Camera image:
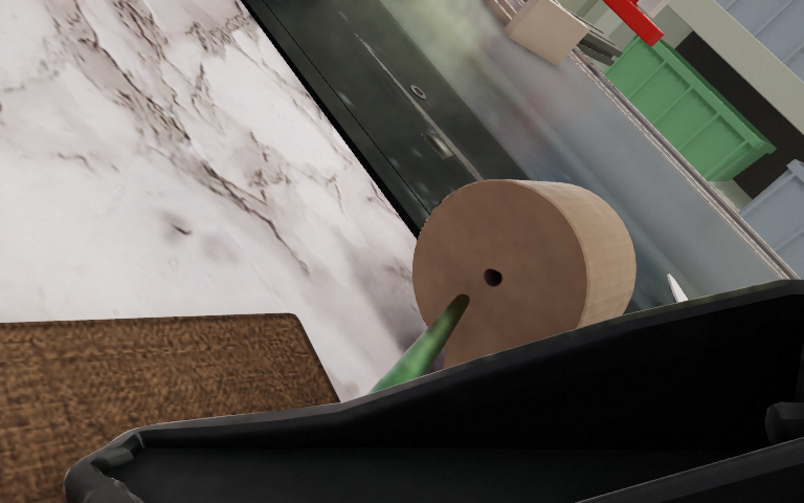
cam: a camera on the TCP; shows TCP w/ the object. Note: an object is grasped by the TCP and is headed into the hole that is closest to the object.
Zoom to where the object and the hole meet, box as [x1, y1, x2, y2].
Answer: [410, 200, 560, 350]
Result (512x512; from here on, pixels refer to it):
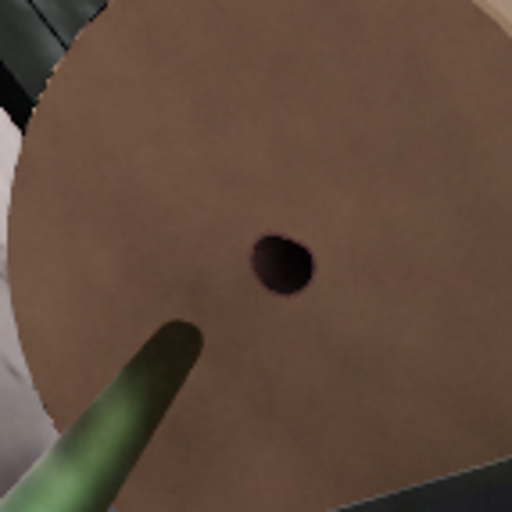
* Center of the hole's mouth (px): (281, 265)
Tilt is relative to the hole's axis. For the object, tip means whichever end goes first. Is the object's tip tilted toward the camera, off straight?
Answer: No.
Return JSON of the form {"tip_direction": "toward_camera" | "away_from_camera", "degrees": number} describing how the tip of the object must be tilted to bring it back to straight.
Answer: {"tip_direction": "toward_camera", "degrees": 12.6}
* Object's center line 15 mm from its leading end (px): (126, 418)
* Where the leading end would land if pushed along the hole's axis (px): (294, 306)
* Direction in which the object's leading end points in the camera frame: [0.31, -0.27, 0.91]
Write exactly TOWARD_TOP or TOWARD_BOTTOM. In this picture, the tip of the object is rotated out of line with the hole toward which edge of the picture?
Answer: TOWARD_TOP
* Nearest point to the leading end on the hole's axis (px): (172, 288)
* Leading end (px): (185, 332)
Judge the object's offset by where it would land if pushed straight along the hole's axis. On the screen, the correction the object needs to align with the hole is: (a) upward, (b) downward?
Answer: (a) upward
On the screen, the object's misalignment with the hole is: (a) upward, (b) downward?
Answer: (b) downward
